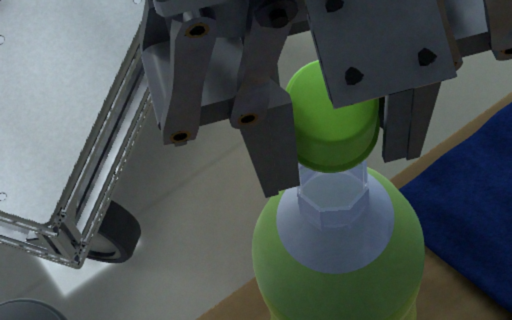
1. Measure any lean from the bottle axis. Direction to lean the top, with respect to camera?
Away from the camera.
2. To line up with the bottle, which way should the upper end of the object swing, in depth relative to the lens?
Away from the lens
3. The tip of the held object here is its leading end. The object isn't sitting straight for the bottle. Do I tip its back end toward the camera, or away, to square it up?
Away
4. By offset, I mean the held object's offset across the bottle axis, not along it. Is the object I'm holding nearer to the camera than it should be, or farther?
It's farther than it should be.
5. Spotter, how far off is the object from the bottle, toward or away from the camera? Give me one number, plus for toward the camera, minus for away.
-8 mm
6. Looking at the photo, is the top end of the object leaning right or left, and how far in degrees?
Right, 2.9°
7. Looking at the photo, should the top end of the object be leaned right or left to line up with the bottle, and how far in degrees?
Left, 2.9°
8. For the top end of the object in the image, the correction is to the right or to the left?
left
